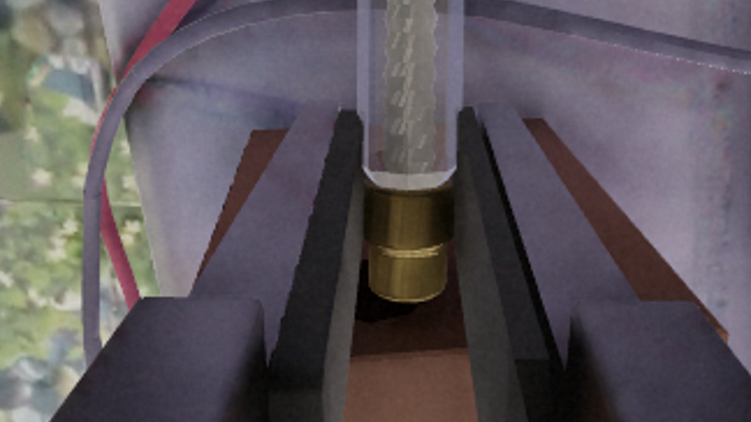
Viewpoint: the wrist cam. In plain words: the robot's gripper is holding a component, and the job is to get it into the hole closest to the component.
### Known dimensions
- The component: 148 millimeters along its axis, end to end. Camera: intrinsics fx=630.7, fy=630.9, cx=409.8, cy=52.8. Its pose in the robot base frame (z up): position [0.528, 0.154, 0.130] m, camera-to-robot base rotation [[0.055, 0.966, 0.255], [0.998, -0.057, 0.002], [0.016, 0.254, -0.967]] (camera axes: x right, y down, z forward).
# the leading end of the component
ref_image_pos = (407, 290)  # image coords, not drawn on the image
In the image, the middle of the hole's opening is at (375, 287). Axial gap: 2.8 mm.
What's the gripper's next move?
Swing the component's back end 10° nearer to the camera, pivoting on its leading end. Move the component 4 mm to the left and 5 mm further from the camera. Then slide it straight in.
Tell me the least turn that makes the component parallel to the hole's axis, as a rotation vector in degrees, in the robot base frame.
[1, 10, 1]
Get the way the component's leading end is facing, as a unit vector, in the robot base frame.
[0.98, -0.07, 0.18]
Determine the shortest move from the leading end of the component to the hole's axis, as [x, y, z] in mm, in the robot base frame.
[-0.2, -4.0, -4.7]
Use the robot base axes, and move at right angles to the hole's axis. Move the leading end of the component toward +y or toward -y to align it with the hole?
-y
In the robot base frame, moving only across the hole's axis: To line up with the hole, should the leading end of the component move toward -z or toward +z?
-z
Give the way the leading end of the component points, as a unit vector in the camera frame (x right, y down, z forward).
[-0.01, 1.00, 0.07]
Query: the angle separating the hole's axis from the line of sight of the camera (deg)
55°
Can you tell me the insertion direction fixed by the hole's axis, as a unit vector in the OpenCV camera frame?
[0.00, 0.97, 0.25]
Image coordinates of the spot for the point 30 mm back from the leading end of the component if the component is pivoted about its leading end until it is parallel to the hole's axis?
(405, 44)
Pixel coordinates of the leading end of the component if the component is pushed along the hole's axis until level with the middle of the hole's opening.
(407, 311)
